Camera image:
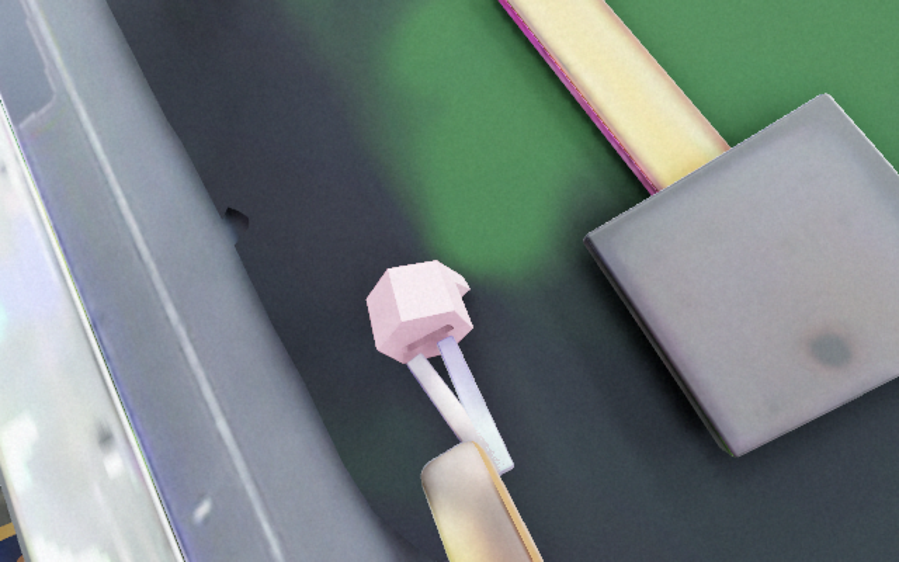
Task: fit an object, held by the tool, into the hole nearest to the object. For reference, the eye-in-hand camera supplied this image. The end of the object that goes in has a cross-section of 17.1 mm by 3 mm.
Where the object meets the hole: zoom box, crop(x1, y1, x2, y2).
crop(260, 212, 610, 562)
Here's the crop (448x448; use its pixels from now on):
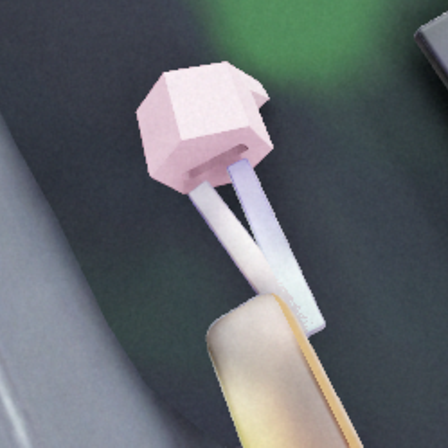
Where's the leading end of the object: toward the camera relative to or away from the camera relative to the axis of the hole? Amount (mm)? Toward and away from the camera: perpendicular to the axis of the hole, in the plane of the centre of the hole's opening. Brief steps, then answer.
Leading end at [217, 174], hole at [213, 162]
Gap along the axis ≈ 3.3 mm
Pushed straight in, it lands at [214, 163]
Its miss has a component of 0.8 px away from the camera
Scale that way ≈ 1.87 px/mm
Offset = 0.8 / 1.87 = 0.4 mm
=> away, 0.4 mm
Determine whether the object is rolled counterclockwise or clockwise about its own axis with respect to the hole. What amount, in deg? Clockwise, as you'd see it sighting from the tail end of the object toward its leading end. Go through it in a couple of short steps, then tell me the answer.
Across its leading end, its midline runs from [187, 191] to [247, 157]
Matched to the hole, that would run from [190, 194] to [245, 154]
So it's rolled about 11° clockwise
=> clockwise, 11 deg
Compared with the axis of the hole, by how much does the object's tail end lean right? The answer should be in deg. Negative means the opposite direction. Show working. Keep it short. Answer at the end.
Leading end at [217, 174]
50 mm back along its center line: [321, 385]
If it were straight, that would be at [288, 407]
The difference has a component of 36.9 px right
At about 5.56 px/mm, that's 36.9 / 5.56 = 6.6 mm
Its tail end leans asin(6.6 / 50) = 8° that way, so its leading end points left
=> 8
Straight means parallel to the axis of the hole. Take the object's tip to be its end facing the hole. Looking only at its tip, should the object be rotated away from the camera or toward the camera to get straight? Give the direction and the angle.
Toward the camera, 10°
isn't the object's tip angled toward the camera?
no
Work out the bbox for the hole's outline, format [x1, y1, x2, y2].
[177, 142, 249, 181]
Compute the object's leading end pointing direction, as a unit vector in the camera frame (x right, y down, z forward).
[-0.40, -0.61, 0.68]
